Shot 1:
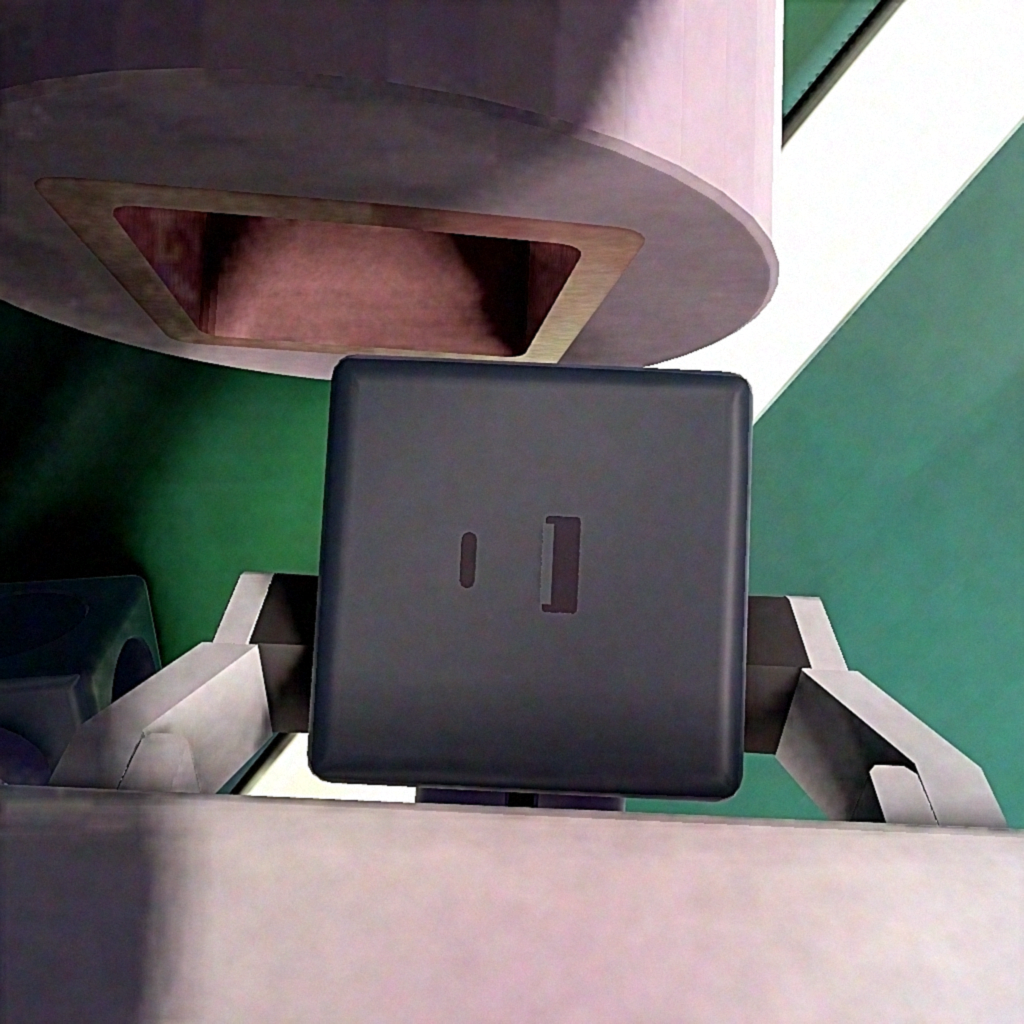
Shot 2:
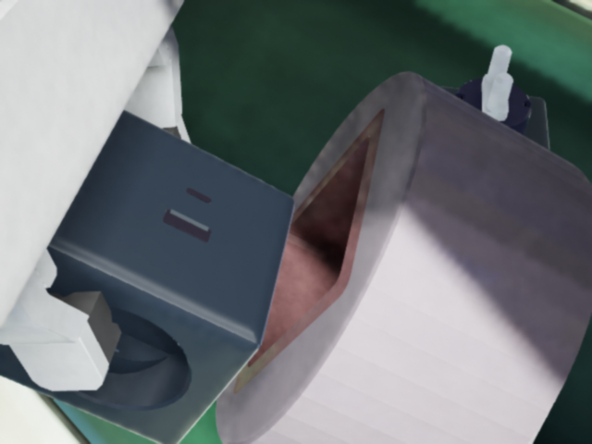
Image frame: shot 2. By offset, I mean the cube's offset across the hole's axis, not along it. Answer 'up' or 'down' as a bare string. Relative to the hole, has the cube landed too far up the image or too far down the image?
down
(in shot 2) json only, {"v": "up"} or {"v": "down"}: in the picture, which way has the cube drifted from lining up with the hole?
{"v": "down"}
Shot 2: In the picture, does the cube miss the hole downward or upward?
It misses downward in the picture.
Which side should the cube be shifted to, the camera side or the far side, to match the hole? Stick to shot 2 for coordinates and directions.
The far side, 11.6 mm.
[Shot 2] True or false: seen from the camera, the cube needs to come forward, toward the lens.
False
